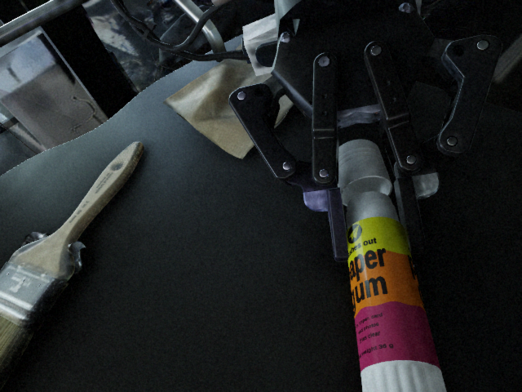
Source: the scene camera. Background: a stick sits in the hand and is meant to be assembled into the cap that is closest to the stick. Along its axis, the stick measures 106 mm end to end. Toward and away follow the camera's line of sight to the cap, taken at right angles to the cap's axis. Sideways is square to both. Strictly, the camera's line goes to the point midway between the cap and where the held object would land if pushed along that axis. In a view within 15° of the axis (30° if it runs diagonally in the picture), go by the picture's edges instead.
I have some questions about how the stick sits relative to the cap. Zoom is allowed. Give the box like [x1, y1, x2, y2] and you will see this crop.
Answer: [220, 90, 500, 370]
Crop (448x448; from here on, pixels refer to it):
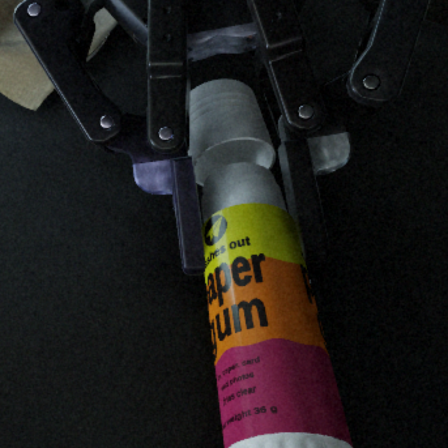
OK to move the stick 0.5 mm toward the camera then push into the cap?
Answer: Not yet. That move goes the wrong way. Swing the stick's back end 4° right and 6° away from the camera, pivoting on its leading end. Move the stick 0.5 mm away from the camera. Then push it straight in.
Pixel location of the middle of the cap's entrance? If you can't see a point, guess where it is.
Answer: [233, 165]
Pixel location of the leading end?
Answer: [238, 185]
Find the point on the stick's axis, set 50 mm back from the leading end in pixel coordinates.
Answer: [262, 313]
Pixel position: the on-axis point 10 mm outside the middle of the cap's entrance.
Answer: [239, 187]
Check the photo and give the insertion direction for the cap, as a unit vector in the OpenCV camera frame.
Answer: [-0.04, -0.78, 0.63]
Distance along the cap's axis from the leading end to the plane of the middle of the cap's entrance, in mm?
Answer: 9.6 mm
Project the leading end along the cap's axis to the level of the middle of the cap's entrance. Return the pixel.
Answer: [232, 164]
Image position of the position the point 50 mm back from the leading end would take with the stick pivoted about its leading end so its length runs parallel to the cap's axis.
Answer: [277, 319]
